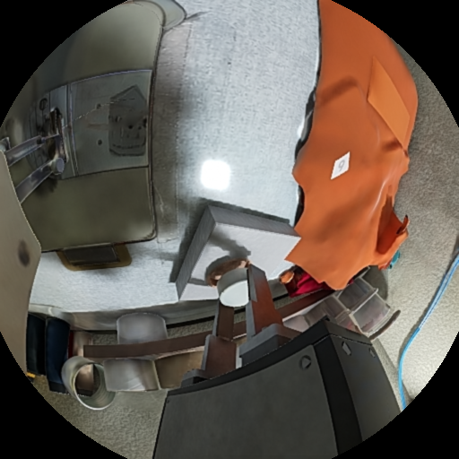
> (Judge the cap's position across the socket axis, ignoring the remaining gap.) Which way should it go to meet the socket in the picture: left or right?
Left

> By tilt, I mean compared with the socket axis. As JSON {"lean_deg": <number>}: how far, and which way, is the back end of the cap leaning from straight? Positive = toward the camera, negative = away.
{"lean_deg": 8}

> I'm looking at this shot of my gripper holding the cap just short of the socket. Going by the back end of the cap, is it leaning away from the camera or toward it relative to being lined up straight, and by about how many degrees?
Toward the camera, 8°

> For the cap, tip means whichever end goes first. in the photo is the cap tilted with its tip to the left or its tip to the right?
right

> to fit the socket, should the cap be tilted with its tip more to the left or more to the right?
left
